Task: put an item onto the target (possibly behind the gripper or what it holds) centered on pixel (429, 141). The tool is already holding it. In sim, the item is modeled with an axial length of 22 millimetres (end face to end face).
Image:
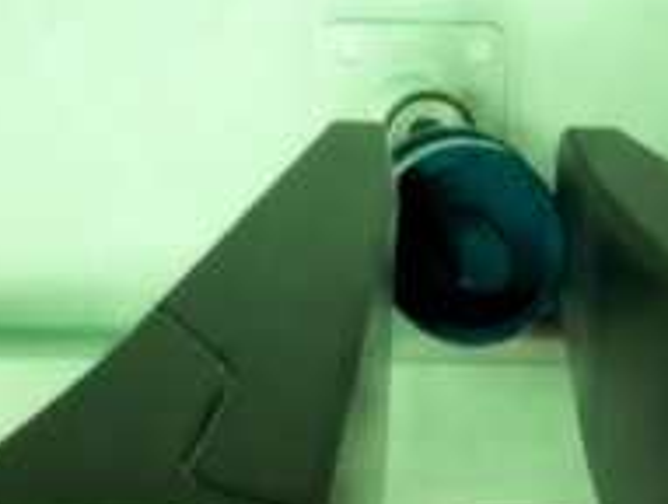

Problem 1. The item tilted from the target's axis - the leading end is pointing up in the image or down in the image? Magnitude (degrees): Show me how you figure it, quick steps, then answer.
Leading end at (453, 218)
20 mm back along its center line: (479, 256)
If it were straight, that would be at (490, 281)
The difference has a component of 24.7 px up in the image
At about 15.75 px/mm, that's 24.7 / 15.75 = 1.6 mm
Its rear end leans asin(1.6 / 20) = 5° that way, so its leading end points down in the image
Final answer: Down, 5°
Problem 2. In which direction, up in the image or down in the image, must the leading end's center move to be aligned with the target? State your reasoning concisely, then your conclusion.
Leading end at (453, 218), target at (429, 141)
Gap along the axis ≈ 6.3 mm
Pushed straight on, it lands at (443, 202)
Its miss has a component of 60.9 px down in the image
Scale that way ≈ 12.22 px/mm
Offset = 60.9 / 12.22 = 5.0 mm
Final answer: Up
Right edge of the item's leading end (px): (545, 218)
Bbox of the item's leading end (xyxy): [361, 124, 545, 313]
